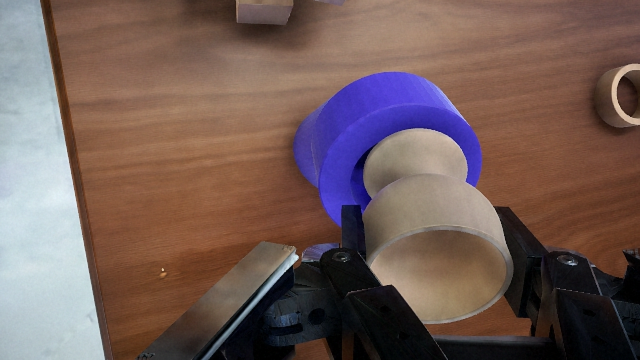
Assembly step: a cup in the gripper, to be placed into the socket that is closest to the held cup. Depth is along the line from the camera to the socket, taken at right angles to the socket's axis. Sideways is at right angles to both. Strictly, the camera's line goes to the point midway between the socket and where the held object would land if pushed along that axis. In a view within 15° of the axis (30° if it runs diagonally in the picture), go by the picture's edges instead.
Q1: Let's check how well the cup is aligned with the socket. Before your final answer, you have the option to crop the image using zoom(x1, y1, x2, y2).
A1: zoom(270, 70, 530, 330)
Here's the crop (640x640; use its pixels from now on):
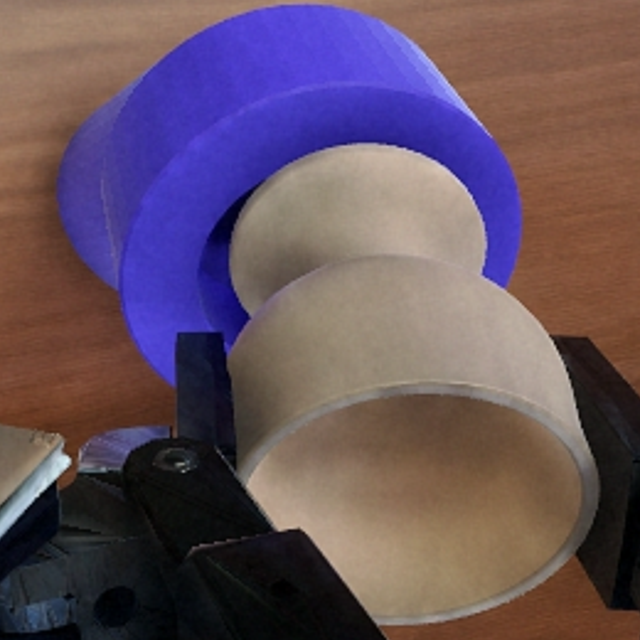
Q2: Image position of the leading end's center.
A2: (353, 246)
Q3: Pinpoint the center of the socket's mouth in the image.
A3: (322, 269)
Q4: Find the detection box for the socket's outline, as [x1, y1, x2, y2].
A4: [197, 158, 446, 367]
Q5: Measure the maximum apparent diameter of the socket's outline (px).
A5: 256 px
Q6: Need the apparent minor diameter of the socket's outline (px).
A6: 199 px
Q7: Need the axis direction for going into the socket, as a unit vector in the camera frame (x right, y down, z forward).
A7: [-0.11, -0.57, 0.82]
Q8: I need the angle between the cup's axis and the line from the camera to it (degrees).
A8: 37 degrees
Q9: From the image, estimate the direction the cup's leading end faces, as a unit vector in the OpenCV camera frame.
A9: [0.04, -0.61, 0.79]
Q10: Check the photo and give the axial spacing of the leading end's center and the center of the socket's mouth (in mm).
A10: 4.3 mm
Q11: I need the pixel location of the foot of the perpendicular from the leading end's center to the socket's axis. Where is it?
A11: (328, 283)
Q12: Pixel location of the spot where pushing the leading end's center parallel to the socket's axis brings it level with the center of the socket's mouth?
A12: (346, 232)
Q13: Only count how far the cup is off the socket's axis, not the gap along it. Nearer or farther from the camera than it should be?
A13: nearer
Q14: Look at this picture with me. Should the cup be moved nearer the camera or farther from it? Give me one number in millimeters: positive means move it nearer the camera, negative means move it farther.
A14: -5.0 mm
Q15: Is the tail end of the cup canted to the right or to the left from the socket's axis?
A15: Left
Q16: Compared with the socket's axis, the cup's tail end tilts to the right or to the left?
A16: Left
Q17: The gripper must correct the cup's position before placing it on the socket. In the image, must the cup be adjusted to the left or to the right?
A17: To the left
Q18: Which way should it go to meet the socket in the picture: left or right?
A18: Left
